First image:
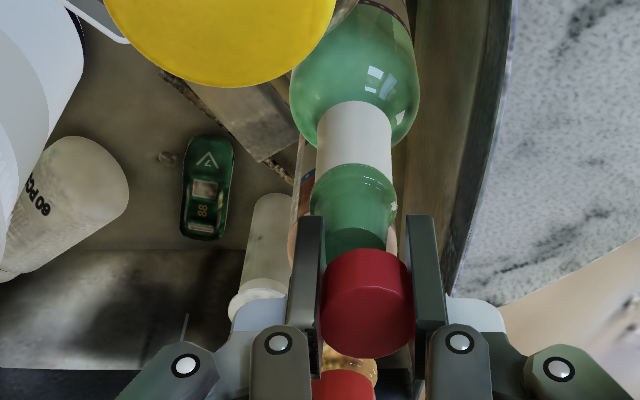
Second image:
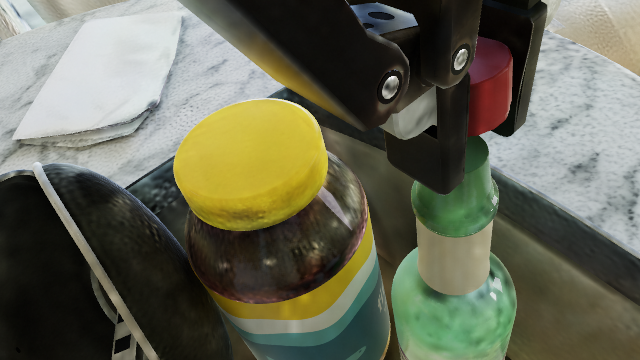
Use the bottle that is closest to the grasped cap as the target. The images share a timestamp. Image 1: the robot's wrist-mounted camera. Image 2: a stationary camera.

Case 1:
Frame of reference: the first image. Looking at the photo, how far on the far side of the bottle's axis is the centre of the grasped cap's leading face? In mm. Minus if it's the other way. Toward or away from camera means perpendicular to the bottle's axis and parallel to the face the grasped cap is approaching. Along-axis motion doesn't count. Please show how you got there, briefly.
The first image: leading end at [365, 284], bottle at [352, 252]
The second image: leading end at [462, 108], bottle at [454, 150]
Let g be the gap along the axis, d the offset away from the first image's camera, and s the offset to the right in the first image
s ≈ 3.3 mm
In the first image it looks 8.1 mm out along the axis: 0.68 g + 0.73 d - 0.01 s = 8.1
In the second image it looks 10.8 mm out along the axis: 0.7 g - 0.43 d + 0.57 s = 10.8
Solving: g = 12.5 mm, d = -0.5 mm
=> -0.5
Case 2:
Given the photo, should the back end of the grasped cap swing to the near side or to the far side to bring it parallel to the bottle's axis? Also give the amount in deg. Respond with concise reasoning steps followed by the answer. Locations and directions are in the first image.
If it were straight, the grasped cap would be seen about 46° from end-on
It's seen about 41° from end-on
Its back end leans 46 - 41 = 5° to the near side, so its leading end points to the far side
=> 5° to the far side
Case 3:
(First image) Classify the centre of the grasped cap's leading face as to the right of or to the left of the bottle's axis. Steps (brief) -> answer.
Leading end at [365, 284], bottle at [352, 252]
Gap along the axis ≈ 12.4 mm
Pushed straight on, it lands at [365, 250]
Its miss has a component of 12.4 px right
Scale that way ≈ 3.74 px/mm
Offset = 12.4 / 3.74 = 3.3 mm
=> right
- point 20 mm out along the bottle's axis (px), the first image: [352, 308]
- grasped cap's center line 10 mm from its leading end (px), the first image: [366, 311]
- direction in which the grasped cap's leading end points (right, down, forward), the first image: [0.04, -0.55, 0.84]
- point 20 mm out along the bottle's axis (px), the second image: [456, 92]
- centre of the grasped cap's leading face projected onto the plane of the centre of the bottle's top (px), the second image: [460, 142]
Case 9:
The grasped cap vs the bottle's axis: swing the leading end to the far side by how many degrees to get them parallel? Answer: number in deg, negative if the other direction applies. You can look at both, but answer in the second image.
3
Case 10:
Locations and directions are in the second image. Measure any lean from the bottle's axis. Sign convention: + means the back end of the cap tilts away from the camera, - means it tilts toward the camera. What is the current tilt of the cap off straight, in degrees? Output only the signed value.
+3
